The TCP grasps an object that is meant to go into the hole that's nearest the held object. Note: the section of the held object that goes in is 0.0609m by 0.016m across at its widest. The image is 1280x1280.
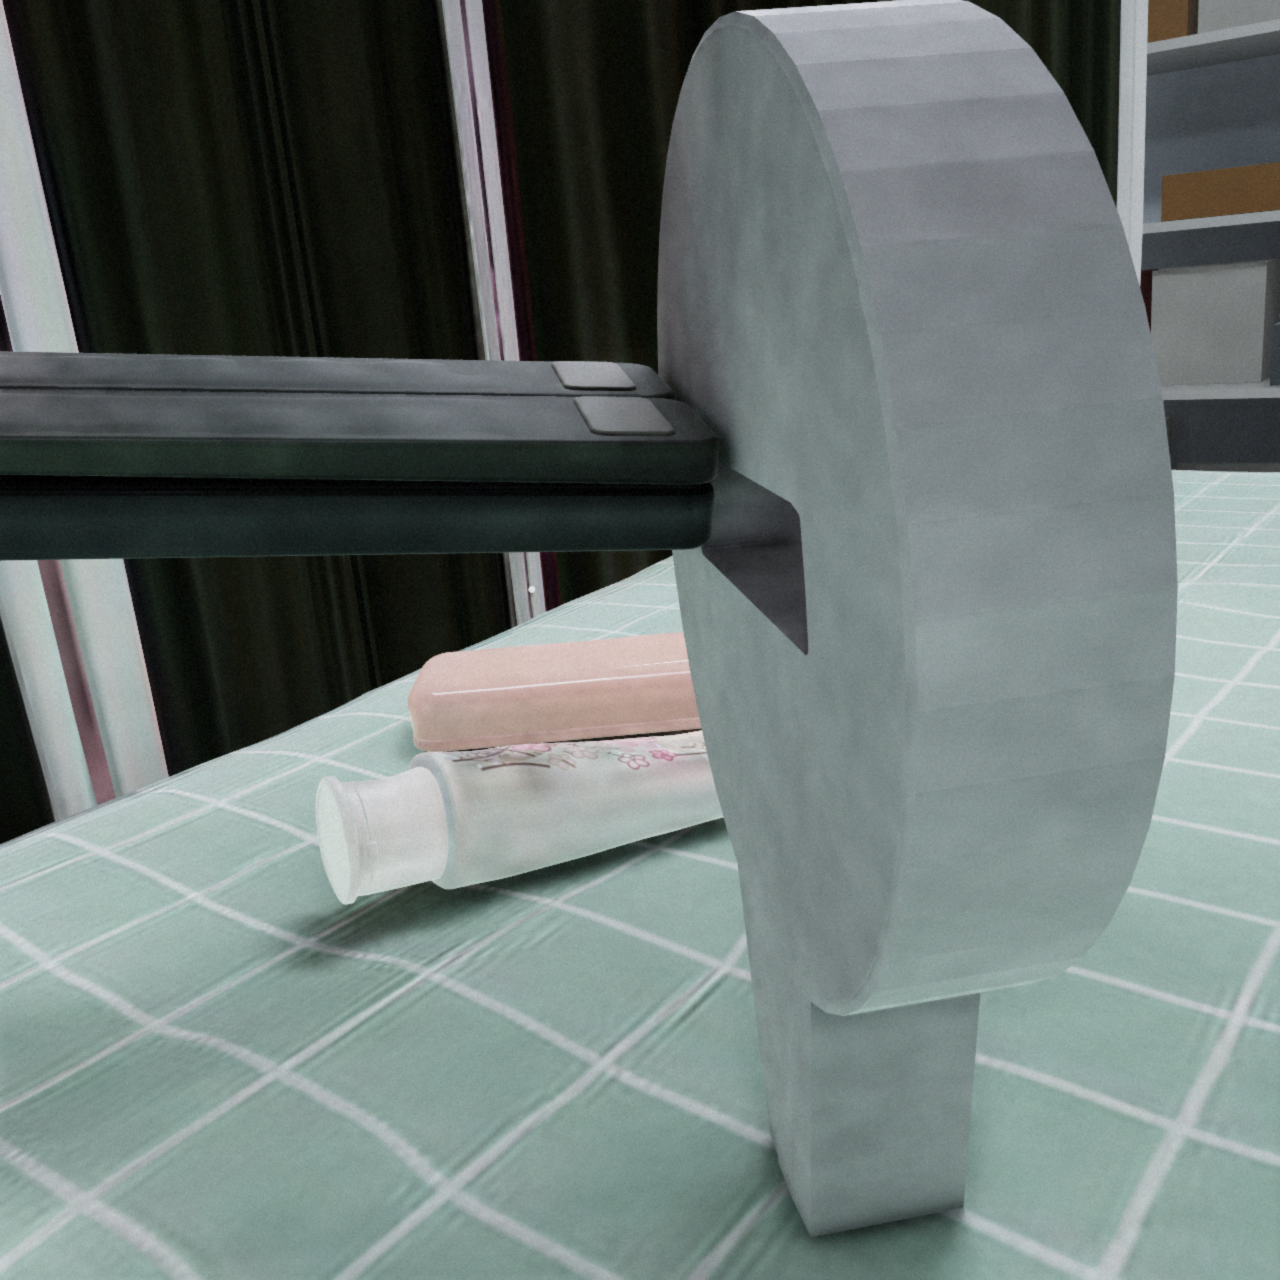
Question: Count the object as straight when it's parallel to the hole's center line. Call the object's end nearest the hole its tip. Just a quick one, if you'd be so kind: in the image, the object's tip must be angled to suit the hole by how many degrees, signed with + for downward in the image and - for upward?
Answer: -6°
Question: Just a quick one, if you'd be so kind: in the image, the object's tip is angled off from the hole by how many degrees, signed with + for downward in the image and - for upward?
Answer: +6°
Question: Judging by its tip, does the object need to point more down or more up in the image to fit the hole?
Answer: up
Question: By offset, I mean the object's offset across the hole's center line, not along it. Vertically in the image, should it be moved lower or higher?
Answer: Lower
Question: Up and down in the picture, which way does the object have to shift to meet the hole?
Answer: Down
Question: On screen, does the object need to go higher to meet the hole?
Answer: No
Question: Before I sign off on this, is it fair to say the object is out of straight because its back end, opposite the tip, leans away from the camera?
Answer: No
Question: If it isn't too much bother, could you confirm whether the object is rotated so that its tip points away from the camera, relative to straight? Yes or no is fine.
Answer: Yes
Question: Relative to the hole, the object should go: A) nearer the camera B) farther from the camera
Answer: A
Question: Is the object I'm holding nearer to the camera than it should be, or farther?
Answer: It's farther than it should be.
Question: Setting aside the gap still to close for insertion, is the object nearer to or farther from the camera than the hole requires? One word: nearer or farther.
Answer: farther
